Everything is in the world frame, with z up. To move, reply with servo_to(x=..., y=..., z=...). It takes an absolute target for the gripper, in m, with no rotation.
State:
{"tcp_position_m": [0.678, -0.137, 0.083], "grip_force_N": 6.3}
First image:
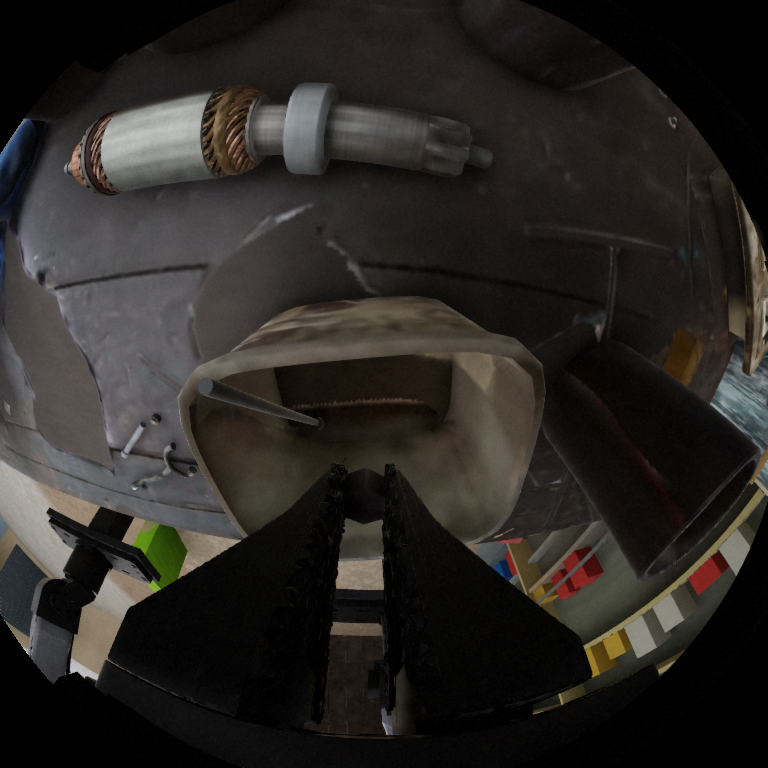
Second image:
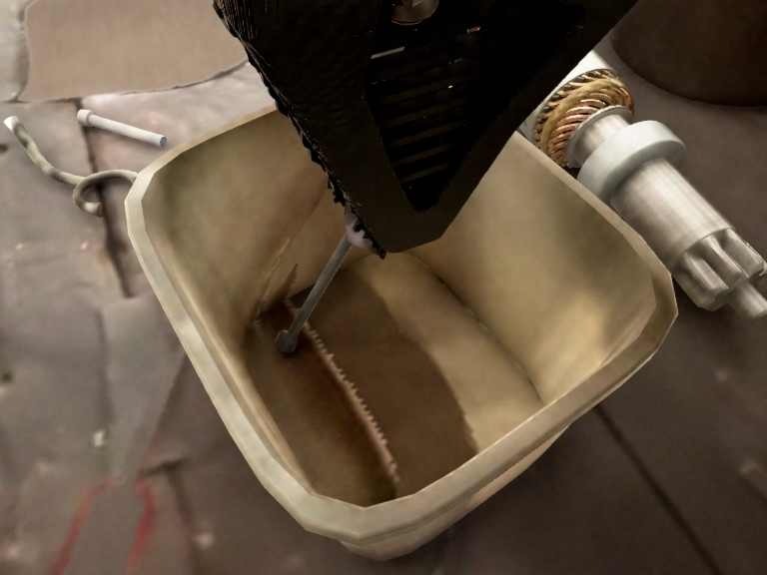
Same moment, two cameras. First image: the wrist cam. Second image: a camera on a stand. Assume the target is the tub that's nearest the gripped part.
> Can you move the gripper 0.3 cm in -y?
servo_to(x=0.678, y=-0.140, z=0.083)
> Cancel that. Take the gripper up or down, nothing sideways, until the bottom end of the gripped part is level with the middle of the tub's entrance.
servo_to(x=0.678, y=-0.137, z=0.082)
